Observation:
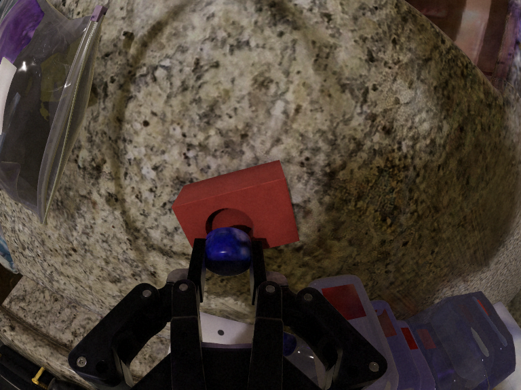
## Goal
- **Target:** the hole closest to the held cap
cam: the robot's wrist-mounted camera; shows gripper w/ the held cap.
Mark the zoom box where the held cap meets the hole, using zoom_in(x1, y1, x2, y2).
zoom_in(170, 170, 280, 280)
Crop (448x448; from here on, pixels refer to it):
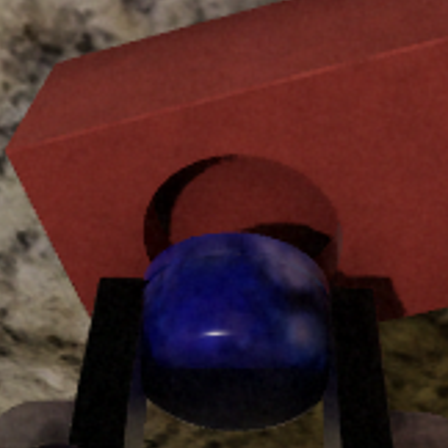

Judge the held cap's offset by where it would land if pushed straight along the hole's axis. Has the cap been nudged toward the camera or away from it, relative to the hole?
Away from it

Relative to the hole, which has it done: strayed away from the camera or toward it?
away

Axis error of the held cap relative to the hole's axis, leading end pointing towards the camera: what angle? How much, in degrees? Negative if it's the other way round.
13
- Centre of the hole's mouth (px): (242, 240)
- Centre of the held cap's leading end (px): (235, 293)
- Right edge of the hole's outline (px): (341, 254)
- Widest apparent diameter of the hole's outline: 200 px
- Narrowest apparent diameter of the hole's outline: 161 px
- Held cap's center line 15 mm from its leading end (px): (232, 369)
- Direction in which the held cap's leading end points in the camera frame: [-0.06, -0.65, 0.76]
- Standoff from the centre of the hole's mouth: 10.1 mm
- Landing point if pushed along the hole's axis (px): (240, 257)
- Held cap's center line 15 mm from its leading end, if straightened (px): (227, 354)
